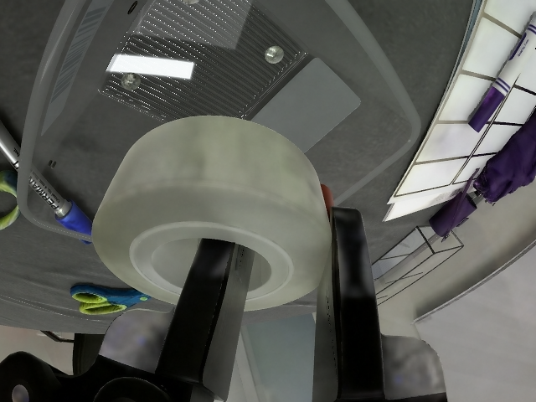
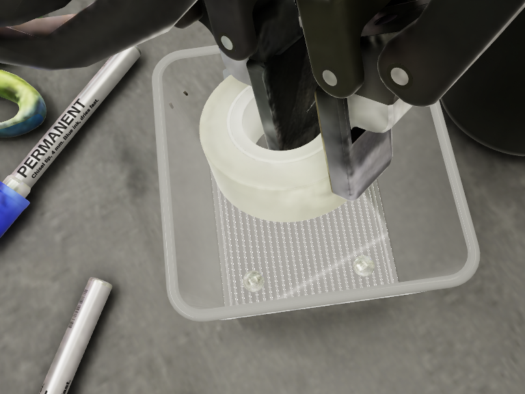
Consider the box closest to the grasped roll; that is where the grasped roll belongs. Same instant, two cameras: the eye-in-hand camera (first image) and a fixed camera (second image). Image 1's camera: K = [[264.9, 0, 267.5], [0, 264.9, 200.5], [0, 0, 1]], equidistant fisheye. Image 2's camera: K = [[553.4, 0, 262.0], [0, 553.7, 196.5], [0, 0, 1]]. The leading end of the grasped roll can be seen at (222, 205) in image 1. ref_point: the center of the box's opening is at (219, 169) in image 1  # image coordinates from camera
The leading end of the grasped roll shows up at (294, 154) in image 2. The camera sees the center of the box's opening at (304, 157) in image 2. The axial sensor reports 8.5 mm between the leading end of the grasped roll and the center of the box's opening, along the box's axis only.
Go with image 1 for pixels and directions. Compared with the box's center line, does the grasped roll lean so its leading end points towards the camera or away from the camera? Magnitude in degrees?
6 degrees away

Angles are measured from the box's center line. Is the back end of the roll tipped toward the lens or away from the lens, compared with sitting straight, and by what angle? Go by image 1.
Toward the lens, 6°
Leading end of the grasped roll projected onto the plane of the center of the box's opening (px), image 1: (217, 181)

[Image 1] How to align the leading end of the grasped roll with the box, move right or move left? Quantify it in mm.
0.9 mm right

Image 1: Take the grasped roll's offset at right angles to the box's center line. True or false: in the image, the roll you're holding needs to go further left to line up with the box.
False
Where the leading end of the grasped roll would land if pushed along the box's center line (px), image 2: (294, 164)

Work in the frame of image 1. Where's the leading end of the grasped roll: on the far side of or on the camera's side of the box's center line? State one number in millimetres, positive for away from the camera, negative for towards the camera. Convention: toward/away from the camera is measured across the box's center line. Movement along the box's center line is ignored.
4.3

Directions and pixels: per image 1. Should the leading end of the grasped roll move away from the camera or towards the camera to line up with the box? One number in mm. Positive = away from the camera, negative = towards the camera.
-4.3

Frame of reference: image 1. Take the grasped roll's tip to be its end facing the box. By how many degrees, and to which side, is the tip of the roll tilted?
13° to the right
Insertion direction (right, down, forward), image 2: [0.05, 0.34, 0.94]
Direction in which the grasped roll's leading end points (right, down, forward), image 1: [-0.03, -0.73, 0.68]
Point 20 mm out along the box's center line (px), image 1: (232, 233)
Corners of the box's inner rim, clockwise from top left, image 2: (159, 59), (409, 24), (476, 272), (179, 313)

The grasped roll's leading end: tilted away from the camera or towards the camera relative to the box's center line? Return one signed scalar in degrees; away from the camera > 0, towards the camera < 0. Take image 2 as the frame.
-12

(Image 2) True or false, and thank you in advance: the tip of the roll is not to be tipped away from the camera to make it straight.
False
